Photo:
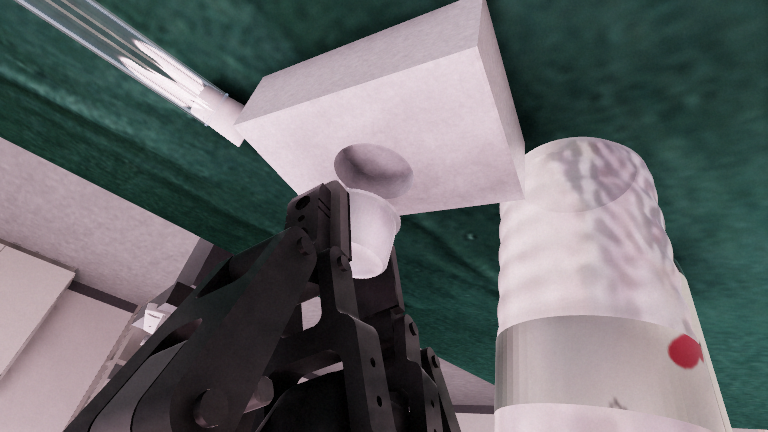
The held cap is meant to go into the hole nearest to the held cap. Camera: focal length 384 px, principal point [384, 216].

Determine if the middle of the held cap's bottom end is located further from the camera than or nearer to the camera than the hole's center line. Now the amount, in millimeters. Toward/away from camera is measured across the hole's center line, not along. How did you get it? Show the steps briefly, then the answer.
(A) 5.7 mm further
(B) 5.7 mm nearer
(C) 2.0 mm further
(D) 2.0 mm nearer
Leading end at [360, 215], hole at [373, 173]
Gap along the axis ≈ 19.3 mm
Pushed straight in, it lands at [370, 181]
Its miss has a component of 8.2 px further from the camera
Scale that way ≈ 1.43 px/mm
Offset = 8.2 / 1.43 = 5.7 mm
Final answer: A
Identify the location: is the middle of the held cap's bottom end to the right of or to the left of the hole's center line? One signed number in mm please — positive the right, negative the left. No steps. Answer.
-0.2
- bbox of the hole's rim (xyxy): [334, 143, 413, 199]
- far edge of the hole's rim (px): [366, 196]
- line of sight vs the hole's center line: 50°
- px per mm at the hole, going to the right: 2.3
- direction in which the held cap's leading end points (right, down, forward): [0.21, -0.79, 0.58]
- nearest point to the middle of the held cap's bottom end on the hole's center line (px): [363, 208]
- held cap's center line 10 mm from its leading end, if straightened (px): [354, 235]
